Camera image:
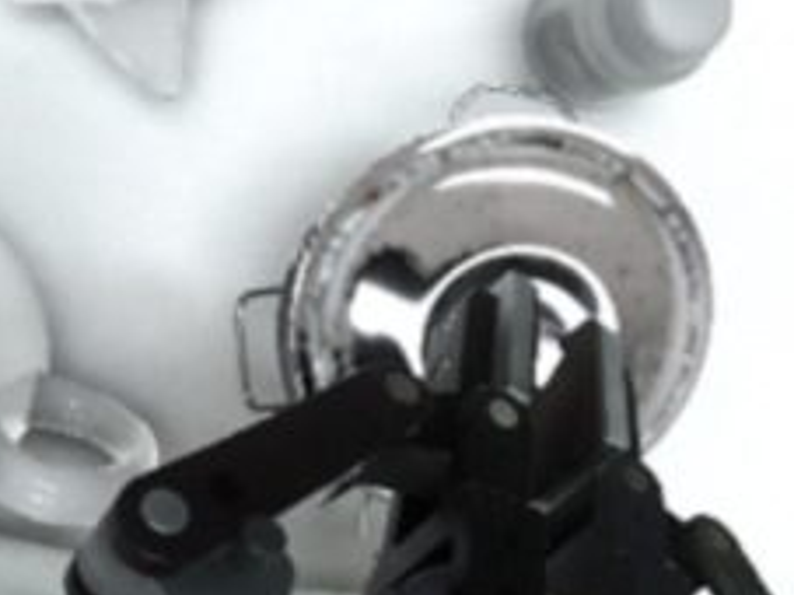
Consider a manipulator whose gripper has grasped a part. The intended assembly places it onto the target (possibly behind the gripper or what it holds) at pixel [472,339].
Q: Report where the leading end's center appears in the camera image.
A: (510, 328)
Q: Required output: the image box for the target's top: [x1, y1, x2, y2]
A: [277, 146, 650, 519]
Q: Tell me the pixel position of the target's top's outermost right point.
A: (651, 328)
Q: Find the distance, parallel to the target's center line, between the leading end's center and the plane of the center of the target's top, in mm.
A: Can't tell exactly from this far: probably 30 to 55 mm. A closer look would help.
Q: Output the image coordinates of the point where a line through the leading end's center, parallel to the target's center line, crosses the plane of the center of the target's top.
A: (474, 307)
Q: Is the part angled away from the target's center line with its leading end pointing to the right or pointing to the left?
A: Right
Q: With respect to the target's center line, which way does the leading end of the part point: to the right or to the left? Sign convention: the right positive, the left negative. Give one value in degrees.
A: 4
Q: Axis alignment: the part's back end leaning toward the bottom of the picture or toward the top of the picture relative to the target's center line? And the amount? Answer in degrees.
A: 10° down
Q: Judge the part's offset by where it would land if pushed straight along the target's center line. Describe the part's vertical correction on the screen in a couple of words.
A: Move it down
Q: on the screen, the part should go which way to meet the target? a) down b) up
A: a
